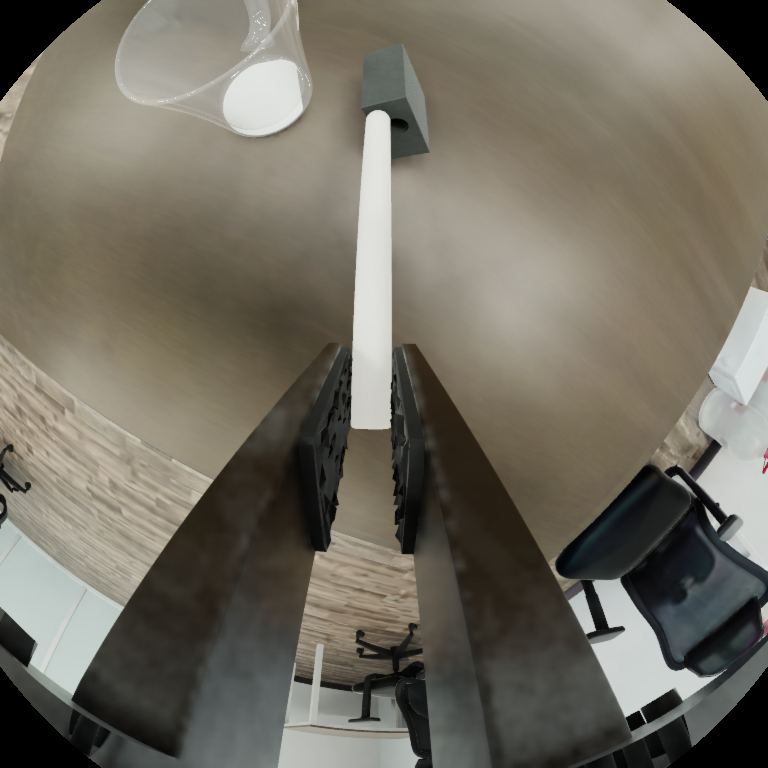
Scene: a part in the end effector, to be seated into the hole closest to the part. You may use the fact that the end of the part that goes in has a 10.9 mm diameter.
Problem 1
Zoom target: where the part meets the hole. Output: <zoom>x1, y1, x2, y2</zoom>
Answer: <zoom>330, 80, 430, 180</zoom>
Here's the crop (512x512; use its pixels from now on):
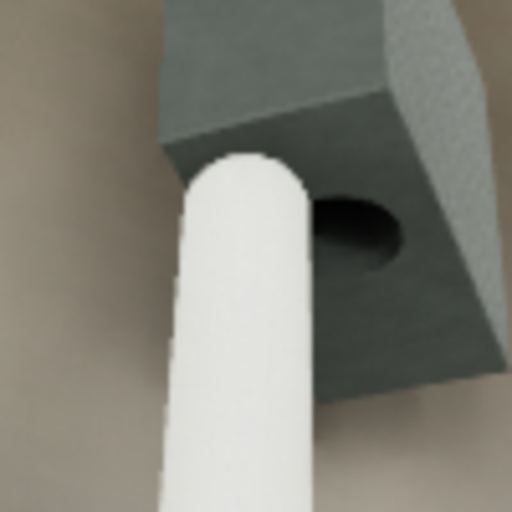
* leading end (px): (247, 190)
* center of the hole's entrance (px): (340, 237)
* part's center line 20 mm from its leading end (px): (242, 314)
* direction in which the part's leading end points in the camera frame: [0.01, -0.99, 0.17]
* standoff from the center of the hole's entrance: 1.5 mm
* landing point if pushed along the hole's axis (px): (247, 179)
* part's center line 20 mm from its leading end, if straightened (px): (244, 340)
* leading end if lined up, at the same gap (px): (340, 248)

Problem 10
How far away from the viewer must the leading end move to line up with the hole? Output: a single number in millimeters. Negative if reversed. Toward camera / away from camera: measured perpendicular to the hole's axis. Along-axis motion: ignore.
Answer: 8.1

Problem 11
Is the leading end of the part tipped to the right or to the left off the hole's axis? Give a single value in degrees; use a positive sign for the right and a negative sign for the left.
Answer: 0

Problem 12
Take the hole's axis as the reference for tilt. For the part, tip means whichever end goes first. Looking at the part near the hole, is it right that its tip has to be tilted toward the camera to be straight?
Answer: Yes

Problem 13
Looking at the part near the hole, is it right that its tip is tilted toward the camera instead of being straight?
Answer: No
